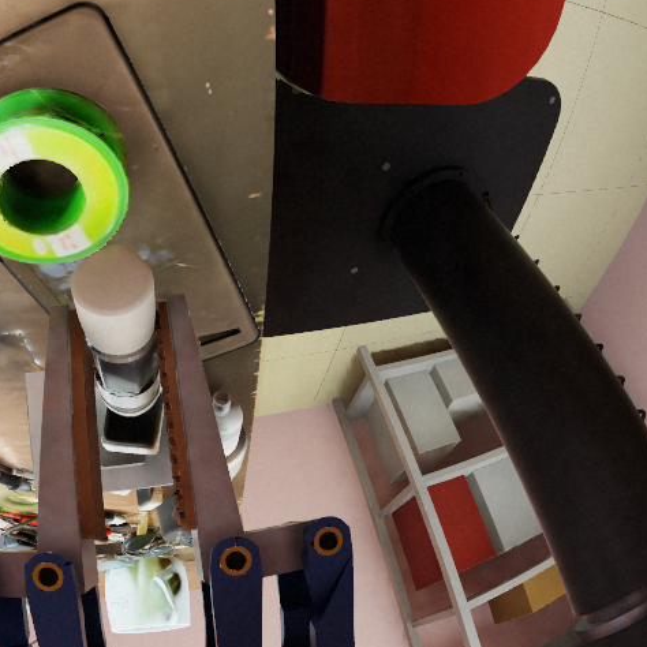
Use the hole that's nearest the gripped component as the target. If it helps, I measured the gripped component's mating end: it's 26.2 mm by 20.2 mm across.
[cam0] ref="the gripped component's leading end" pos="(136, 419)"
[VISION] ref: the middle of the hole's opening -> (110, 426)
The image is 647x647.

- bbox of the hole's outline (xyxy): [75, 382, 145, 469]
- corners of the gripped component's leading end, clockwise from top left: (115, 383), (166, 388), (158, 457), (104, 451)
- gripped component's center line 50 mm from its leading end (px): (123, 348)
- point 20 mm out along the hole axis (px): (103, 423)
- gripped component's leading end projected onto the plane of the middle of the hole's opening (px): (137, 420)

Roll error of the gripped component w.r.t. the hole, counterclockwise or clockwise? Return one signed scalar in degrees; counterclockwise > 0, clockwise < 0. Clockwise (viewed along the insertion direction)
-14

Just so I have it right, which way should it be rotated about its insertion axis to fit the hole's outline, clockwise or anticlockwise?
Anticlockwise

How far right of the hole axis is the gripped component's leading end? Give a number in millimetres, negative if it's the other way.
+9

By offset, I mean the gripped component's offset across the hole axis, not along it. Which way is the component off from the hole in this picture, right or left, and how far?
Right, 9 mm

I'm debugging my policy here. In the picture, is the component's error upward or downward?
Upward

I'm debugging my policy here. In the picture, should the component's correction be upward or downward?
Downward

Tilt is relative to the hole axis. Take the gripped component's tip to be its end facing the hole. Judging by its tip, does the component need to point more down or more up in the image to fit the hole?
up

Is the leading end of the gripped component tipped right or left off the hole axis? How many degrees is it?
right, 1°

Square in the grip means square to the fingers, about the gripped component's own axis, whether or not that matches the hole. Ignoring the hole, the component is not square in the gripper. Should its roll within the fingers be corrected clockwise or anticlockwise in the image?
Anticlockwise

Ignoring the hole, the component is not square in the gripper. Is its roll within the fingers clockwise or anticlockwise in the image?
Clockwise
